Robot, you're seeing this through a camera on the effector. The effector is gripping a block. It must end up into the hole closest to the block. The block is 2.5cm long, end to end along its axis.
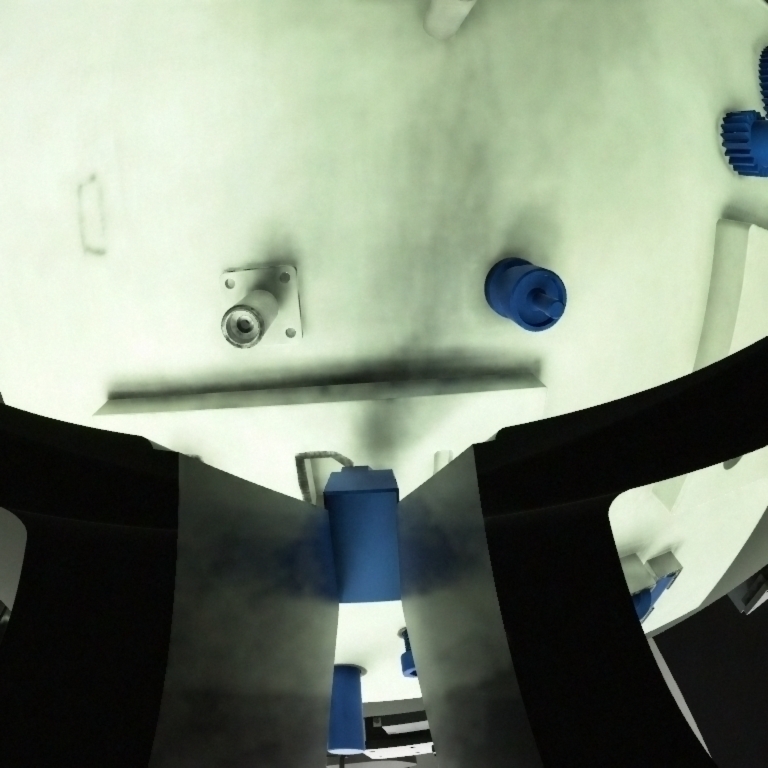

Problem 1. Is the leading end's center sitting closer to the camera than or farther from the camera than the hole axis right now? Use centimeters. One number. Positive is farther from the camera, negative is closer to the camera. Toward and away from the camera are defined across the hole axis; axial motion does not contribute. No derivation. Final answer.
-0.41
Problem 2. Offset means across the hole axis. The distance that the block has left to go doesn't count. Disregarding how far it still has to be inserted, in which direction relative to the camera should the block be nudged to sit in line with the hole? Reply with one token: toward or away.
away
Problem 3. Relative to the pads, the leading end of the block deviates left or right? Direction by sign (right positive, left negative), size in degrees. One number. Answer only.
0
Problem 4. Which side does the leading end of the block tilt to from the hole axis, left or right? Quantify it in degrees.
3 degrees right
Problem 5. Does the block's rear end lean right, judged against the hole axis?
No
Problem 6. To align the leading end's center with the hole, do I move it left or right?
Left
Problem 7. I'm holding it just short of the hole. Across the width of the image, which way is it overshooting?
To the right.
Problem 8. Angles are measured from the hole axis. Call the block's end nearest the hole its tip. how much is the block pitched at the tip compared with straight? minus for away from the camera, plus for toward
-25°
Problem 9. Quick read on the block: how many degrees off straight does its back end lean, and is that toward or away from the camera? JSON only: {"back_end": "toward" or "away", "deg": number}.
{"back_end": "toward", "deg": 25}
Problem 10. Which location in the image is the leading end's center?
(365, 505)
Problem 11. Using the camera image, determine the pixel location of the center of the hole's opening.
(328, 488)
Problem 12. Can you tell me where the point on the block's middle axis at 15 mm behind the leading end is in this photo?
(365, 529)
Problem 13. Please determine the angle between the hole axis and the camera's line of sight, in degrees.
40
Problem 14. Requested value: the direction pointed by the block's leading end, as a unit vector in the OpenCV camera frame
[-0.05, 0.01, 1.00]
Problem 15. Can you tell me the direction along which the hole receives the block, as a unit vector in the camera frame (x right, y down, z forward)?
[-0.08, -0.42, 0.91]
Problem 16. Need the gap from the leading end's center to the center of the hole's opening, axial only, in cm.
1.06
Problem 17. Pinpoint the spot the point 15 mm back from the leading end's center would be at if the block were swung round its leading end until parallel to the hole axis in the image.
(368, 556)
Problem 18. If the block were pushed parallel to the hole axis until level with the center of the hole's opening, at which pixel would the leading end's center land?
(363, 476)
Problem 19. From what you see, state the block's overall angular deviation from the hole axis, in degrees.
25
